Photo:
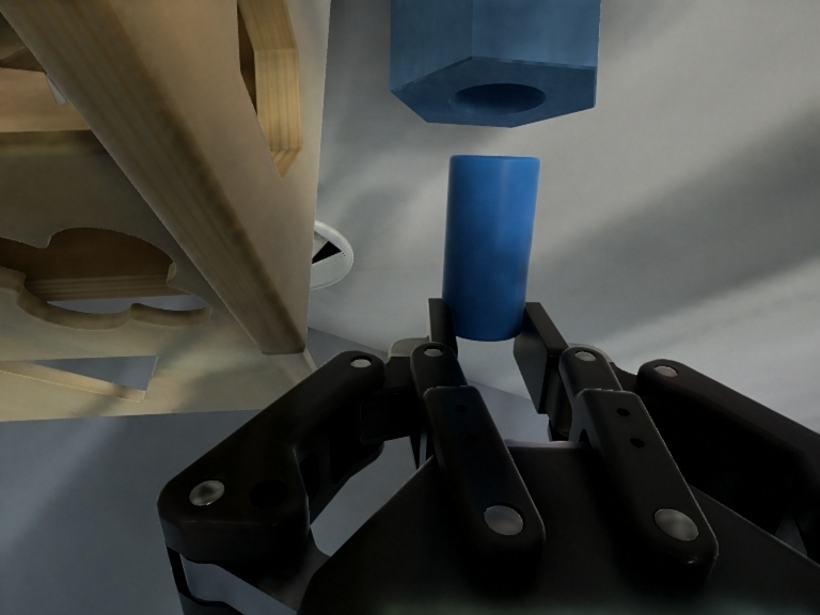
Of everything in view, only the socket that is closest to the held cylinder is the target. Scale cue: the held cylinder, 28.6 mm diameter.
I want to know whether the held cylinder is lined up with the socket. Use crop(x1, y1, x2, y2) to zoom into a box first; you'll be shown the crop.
crop(310, 0, 730, 420)
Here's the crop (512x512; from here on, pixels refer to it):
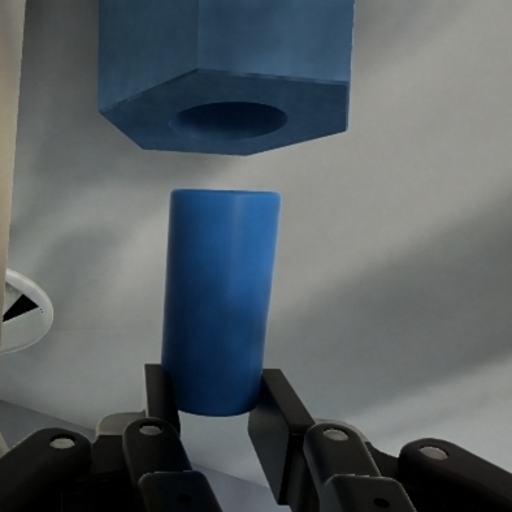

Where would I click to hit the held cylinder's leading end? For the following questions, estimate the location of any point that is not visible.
(225, 190)

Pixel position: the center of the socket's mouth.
(227, 122)

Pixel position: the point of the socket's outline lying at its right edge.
(287, 120)

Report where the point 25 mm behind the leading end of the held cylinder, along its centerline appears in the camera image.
(217, 286)

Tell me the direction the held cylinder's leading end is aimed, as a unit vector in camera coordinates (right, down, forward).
[0.03, -0.95, -0.31]

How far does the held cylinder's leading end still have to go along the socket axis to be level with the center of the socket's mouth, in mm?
16 mm

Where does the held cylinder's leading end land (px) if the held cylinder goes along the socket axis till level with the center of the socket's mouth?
(227, 125)

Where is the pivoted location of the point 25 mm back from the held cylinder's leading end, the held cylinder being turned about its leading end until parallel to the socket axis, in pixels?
(222, 288)

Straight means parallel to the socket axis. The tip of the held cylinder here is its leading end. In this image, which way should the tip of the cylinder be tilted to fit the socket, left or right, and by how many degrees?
Left, 3 degrees

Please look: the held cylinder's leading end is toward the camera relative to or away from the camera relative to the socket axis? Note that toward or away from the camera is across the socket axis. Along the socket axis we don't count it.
Away

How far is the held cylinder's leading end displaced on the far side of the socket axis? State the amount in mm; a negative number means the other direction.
2

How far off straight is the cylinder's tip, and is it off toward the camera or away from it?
12°, toward the camera

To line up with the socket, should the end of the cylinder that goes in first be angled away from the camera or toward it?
away
